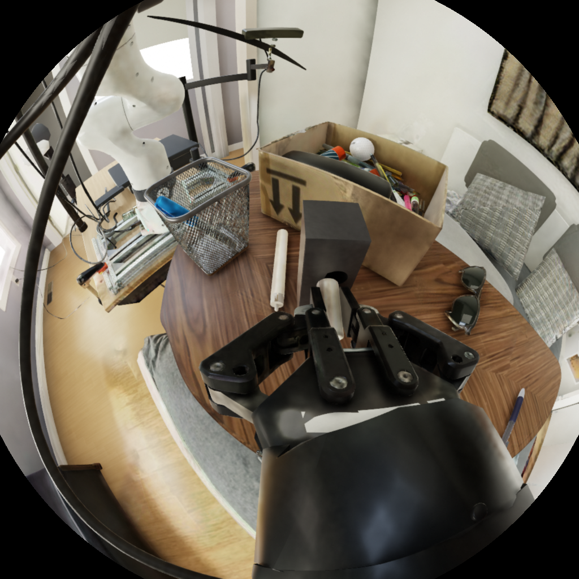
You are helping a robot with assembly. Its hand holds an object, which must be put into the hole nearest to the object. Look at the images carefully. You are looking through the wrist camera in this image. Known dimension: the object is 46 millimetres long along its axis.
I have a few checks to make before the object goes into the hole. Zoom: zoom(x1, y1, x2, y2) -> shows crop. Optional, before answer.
zoom(280, 240, 380, 340)
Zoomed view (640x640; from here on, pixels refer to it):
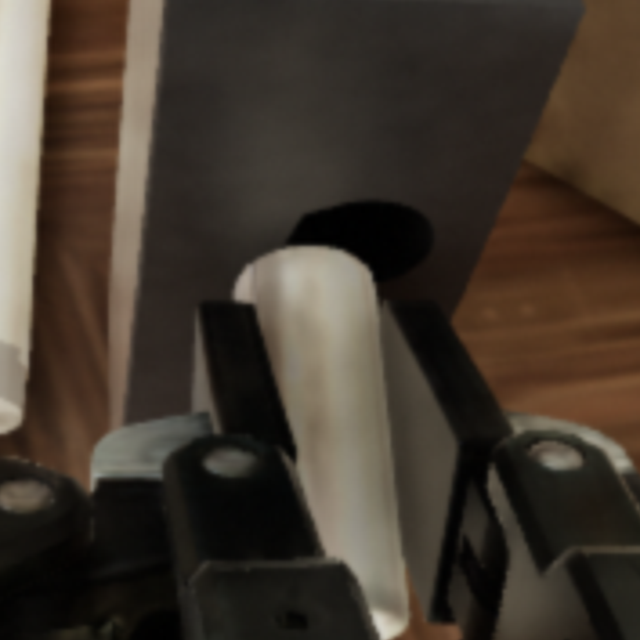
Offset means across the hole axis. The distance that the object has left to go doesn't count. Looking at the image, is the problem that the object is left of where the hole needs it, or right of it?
It's left of it.
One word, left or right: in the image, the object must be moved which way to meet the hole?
right
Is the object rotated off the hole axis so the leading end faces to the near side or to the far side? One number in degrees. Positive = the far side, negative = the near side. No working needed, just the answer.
-1
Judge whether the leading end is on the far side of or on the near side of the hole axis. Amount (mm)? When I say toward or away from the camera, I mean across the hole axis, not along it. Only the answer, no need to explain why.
4.8 mm to the far side
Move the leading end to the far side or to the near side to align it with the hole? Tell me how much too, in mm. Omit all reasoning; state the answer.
4.8 mm to the near side
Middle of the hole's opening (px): (357, 244)
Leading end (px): (300, 279)
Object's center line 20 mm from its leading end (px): (314, 423)
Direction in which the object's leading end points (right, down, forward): [0.00, -0.86, 0.51]
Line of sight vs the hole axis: 56°
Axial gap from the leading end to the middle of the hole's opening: 0.9 mm
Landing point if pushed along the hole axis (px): (300, 272)
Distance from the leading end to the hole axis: 8.9 mm
